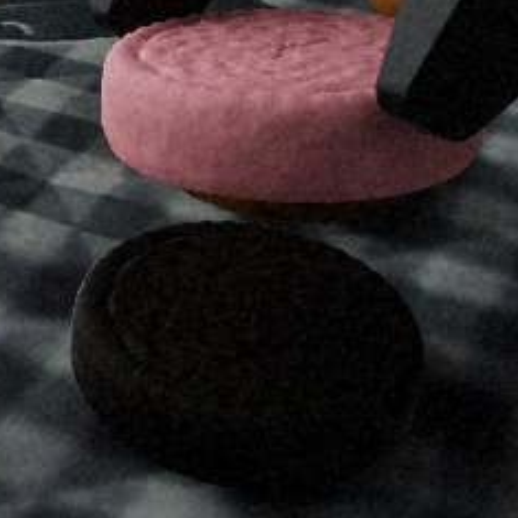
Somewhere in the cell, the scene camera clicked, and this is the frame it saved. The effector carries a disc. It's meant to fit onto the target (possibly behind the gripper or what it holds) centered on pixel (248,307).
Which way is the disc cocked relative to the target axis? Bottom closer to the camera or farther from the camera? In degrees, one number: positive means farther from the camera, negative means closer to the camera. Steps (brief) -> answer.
If it were straight, the disc would be seen about 62° from end-on
It's seen about 71° from end-on
Its tail end leans 71 - 62 = 9° farther from the camera, so its bottom points closer to the camera
Answer: -9
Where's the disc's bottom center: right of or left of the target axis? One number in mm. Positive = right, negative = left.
1.0
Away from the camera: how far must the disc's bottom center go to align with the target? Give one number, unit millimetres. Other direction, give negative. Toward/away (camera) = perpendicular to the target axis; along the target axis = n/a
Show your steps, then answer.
Bottom at (286, 137), target at (248, 307)
Gap along the axis ≈ 25.3 mm
Pushed straight on, it lands at (254, 322)
Its miss has a component of 14.2 px closer to the camera
Scale that way ≈ 4.96 px/mm
Offset = 14.2 / 4.96 = 2.9 mm
Answer: 2.9
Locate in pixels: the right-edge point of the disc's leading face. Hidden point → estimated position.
(480, 146)
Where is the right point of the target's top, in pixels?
(425, 340)
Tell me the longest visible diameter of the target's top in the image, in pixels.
347
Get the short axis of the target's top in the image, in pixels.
200
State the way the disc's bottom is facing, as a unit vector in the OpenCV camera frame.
[0.05, 0.94, 0.34]
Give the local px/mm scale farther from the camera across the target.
4.9
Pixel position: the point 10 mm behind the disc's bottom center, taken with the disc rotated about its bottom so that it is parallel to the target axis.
(300, 54)
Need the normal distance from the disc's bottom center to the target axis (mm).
3.0
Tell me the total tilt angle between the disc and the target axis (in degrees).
12
